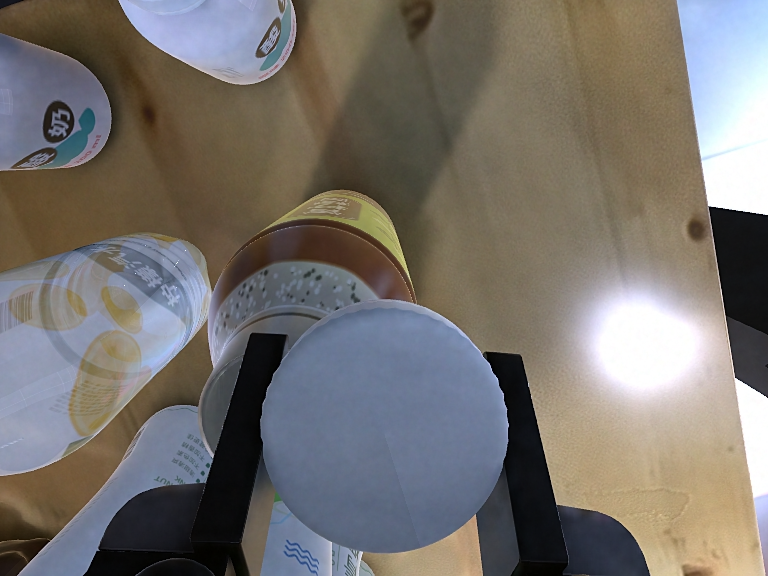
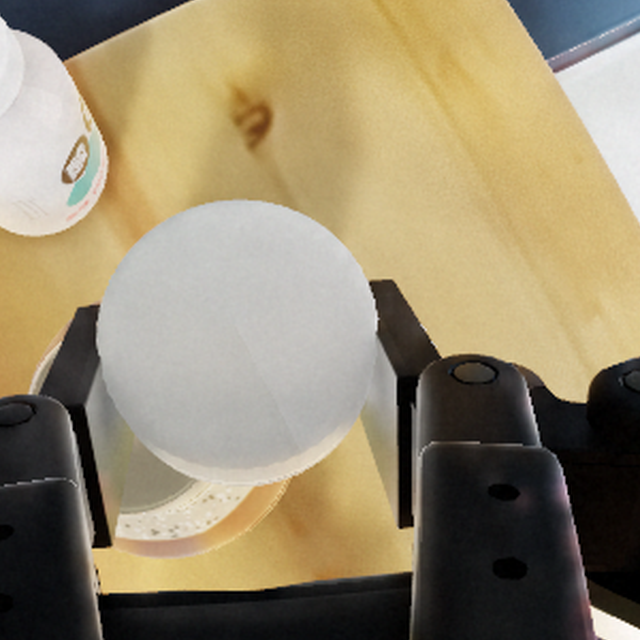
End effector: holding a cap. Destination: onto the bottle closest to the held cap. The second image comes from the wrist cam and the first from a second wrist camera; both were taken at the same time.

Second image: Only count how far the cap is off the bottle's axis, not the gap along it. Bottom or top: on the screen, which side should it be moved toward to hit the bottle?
bottom

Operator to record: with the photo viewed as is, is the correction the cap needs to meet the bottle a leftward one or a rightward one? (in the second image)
Leftward

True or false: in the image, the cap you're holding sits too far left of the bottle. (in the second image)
False

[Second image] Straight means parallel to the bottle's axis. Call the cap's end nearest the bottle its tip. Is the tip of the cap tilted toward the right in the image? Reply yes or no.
yes

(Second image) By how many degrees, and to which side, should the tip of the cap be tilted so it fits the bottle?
2° to the left

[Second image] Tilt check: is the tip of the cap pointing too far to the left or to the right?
right

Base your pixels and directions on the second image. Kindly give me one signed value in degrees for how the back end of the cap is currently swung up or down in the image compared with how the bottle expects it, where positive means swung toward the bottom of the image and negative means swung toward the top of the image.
-11°

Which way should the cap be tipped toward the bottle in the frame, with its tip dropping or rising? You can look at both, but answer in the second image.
rising
